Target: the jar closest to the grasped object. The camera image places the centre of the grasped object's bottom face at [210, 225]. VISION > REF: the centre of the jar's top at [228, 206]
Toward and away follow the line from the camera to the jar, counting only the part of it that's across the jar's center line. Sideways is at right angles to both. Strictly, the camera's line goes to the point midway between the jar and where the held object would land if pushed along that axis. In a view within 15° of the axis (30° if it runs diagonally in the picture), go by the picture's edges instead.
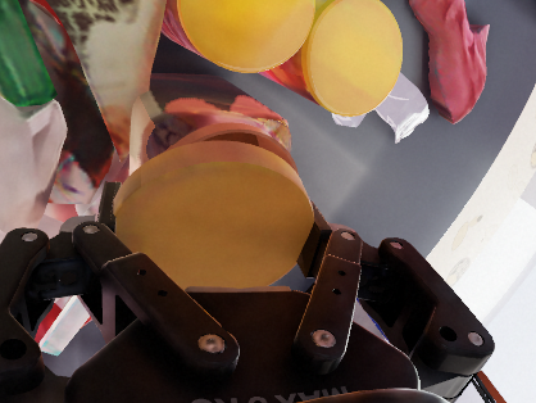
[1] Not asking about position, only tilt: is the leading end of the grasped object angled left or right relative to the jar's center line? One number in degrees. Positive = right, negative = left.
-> 14
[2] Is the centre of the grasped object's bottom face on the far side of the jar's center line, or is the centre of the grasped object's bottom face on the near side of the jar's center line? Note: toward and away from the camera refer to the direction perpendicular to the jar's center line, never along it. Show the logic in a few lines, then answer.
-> Leading end at [210, 225], jar at [228, 206]
Gap along the axis ≈ 21.3 mm
Pushed straight on, it lands at [196, 198]
Its miss has a component of 21.9 px to the near side
Scale that way ≈ 1.82 px/mm
Offset = 21.9 / 1.82 = 12.0 mm
Answer: Near side
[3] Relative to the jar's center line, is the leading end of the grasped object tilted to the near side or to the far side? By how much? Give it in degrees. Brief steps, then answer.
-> Leading end at [210, 225]
10 mm back along its center line: [213, 244]
If it were straight, that would be at [217, 239]
The difference has a component of 2.1 px to the far side
At about 2.02 px/mm, that's 2.1 / 2.02 = 1.0 mm
Its rear end leans asin(1.0 / 10) = 6° that way, so its leading end points to the near side
Answer: 6 degrees to the near side
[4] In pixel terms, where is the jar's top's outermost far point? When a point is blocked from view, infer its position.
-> [255, 256]
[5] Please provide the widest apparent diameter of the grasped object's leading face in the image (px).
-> 198
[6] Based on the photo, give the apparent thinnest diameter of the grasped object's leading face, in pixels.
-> 141
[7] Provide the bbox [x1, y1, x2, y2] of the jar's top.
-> [147, 128, 299, 268]
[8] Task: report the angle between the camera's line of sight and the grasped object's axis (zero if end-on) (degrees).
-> 46
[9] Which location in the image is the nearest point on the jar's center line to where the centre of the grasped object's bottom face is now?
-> [244, 232]
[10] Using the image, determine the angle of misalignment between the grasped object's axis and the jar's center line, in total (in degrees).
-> 15
